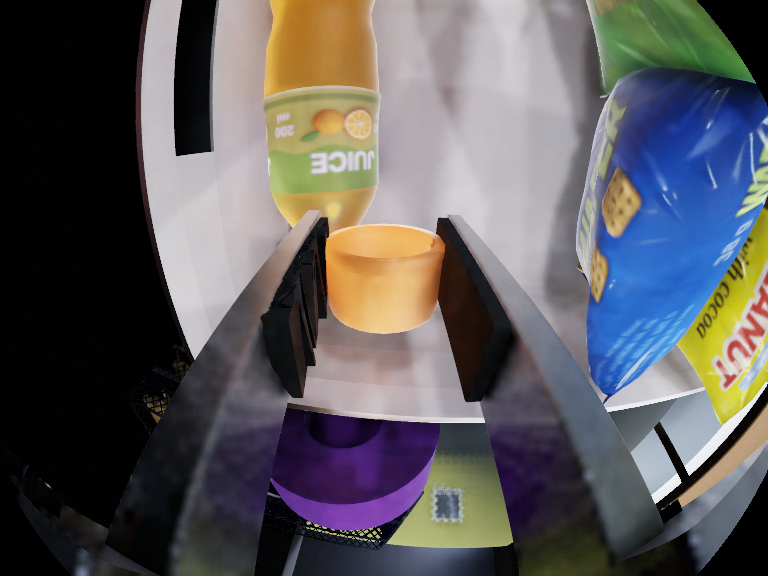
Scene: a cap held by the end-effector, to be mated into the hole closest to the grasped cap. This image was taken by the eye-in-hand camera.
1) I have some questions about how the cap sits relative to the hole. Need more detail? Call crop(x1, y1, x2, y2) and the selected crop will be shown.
crop(250, 160, 560, 470)
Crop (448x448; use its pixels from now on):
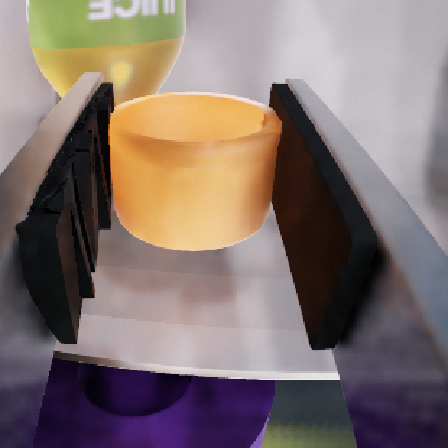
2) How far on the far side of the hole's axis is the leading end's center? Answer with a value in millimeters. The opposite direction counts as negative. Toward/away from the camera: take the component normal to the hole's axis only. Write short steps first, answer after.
Leading end at [192, 208], hole at [134, 369]
Gap along the axis ≈ 54.0 mm
Pushed straight in, it lands at [191, 380]
Its miss has a component of 14.4 px to the near side
Scale that way ≈ 2.79 px/mm
Offset = 14.4 / 2.79 = 5.2 mm
Answer: -5.2
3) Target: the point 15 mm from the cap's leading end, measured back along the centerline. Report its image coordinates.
[193, 136]
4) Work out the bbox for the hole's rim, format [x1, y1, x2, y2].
[78, 329, 191, 416]
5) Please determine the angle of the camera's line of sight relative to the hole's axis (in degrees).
39°
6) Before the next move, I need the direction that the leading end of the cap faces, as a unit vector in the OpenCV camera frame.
[-0.01, 0.89, 0.46]
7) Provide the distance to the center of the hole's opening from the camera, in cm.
12.2 cm
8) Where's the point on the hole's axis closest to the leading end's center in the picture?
[115, 199]
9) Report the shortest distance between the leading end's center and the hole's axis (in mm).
16.1 mm
